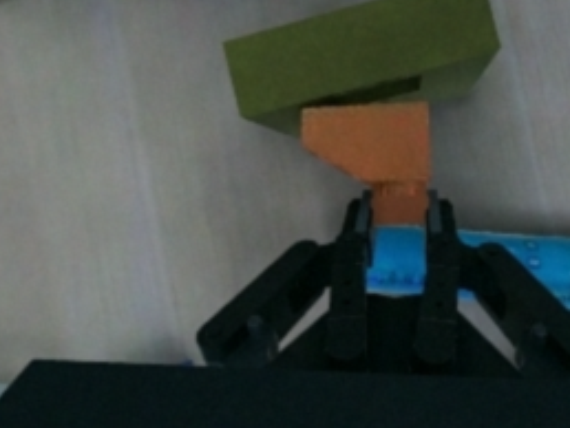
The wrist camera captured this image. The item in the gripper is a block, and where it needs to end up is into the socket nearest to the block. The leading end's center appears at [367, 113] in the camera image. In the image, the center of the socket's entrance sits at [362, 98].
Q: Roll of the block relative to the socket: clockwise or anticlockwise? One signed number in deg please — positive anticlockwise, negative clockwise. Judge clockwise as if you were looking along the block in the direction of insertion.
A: -0.4
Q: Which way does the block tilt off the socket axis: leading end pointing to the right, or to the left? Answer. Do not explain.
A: right
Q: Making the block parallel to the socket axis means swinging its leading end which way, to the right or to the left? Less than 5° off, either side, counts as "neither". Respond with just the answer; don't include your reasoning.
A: left
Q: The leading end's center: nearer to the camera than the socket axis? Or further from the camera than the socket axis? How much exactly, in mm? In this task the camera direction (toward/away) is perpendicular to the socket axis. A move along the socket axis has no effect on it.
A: Unclear from this view: probably between 24.0 mm nearer and 1.0 mm nearer. A closer look or another angle would help.
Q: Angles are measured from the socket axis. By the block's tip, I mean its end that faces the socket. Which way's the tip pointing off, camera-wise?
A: Away from the camera.
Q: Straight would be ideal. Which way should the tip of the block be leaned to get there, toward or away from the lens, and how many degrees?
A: Toward the lens, 7.5°
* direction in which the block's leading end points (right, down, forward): [-0.03, -0.99, 0.15]
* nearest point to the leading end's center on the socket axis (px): [367, 117]
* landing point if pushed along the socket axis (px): [362, 93]
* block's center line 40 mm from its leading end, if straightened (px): [386, 189]
